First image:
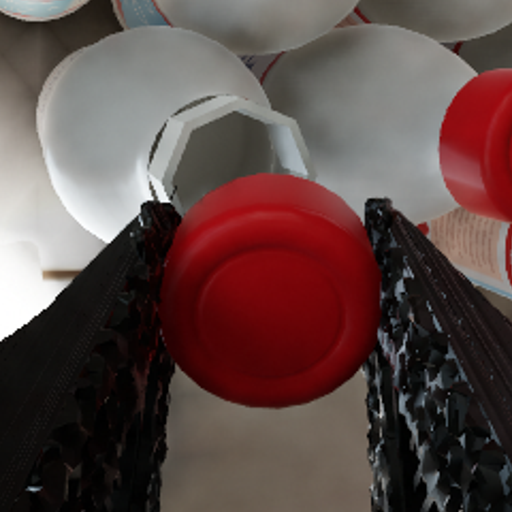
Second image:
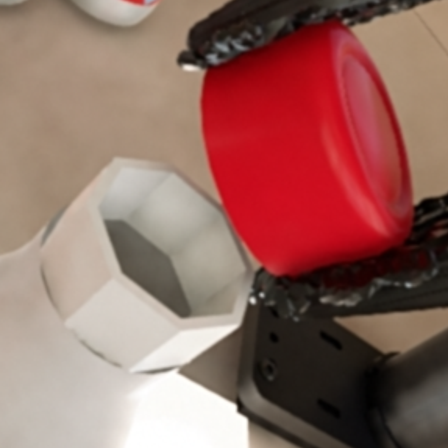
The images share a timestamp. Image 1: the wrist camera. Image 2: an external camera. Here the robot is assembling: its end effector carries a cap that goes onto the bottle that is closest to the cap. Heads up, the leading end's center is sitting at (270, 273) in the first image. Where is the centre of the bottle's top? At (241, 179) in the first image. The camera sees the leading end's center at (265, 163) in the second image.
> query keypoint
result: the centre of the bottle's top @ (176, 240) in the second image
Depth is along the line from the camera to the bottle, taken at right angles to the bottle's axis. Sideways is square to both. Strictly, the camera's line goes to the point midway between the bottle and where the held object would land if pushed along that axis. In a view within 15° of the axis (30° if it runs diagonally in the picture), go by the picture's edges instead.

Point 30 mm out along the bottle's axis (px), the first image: (324, 216)
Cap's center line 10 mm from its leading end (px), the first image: (270, 303)
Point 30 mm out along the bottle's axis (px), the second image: (369, 78)
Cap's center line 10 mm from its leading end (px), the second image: (340, 139)
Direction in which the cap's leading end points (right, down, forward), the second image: [-0.90, 0.24, 0.36]
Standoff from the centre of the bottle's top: 8.5 mm
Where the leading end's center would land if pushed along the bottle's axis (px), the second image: (221, 200)
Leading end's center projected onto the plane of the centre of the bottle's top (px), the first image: (251, 259)
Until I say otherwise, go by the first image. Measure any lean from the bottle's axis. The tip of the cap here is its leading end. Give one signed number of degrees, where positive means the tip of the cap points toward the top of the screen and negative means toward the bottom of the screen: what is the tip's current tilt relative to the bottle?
7
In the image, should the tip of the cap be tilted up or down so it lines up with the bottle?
down
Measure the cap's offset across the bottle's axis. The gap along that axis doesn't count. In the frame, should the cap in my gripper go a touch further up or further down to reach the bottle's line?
up
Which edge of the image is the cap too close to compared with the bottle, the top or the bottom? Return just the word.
bottom
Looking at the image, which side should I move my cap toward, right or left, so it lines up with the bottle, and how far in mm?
Left, 1.6 mm
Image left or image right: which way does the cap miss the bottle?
Image right
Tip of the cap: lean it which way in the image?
Left
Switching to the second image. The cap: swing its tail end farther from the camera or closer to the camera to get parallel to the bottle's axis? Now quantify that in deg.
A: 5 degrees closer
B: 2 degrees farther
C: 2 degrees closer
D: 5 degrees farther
A
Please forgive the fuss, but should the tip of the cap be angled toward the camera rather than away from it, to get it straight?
No
